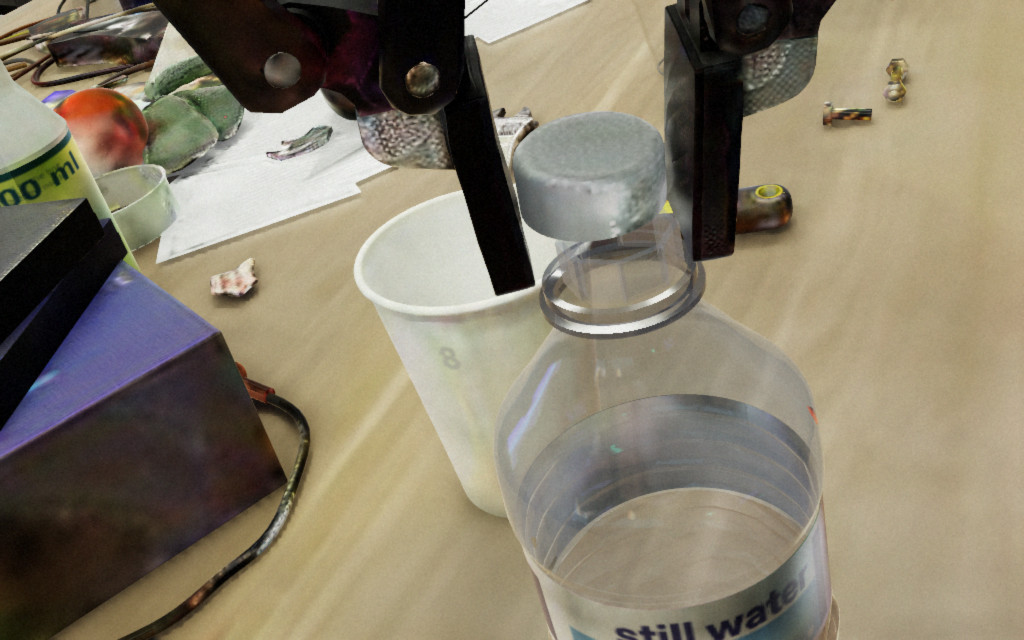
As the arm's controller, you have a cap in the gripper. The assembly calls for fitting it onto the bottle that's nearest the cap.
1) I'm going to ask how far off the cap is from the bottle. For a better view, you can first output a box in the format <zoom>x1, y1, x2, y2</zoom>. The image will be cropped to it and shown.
<zoom>460, 30, 760, 330</zoom>
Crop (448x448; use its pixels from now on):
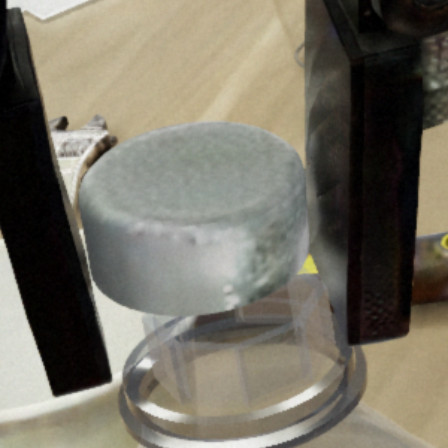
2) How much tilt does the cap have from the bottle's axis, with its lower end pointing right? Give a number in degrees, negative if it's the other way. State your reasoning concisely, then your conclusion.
Lower end at [198, 253]
10 mm back along its center line: [187, 178]
If it were straight, that would be at [183, 176]
The difference has a component of 3.8 px right
At about 8.88 px/mm, that's 3.8 / 8.88 = 0.4 mm
Its top leans asin(0.4 / 10) = 2° that way, so its lower end points left
Final answer: -2
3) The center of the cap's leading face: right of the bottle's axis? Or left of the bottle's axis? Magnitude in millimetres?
Left, 2.8 mm
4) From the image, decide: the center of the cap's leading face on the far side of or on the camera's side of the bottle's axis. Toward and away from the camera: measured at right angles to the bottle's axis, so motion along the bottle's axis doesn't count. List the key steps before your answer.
Lower end at [198, 253], bottle at [233, 302]
Gap along the axis ≈ 4.0 mm
Pushed straight on, it lands at [204, 282]
Its miss has a component of 24.7 px away from the camera
Scale that way ≈ 4.17 px/mm
Offset = 24.7 / 4.17 = 5.9 mm
Final answer: Far side
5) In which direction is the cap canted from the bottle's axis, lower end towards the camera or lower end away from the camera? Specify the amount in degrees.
Away, 4 degrees
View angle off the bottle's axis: 61 degrees
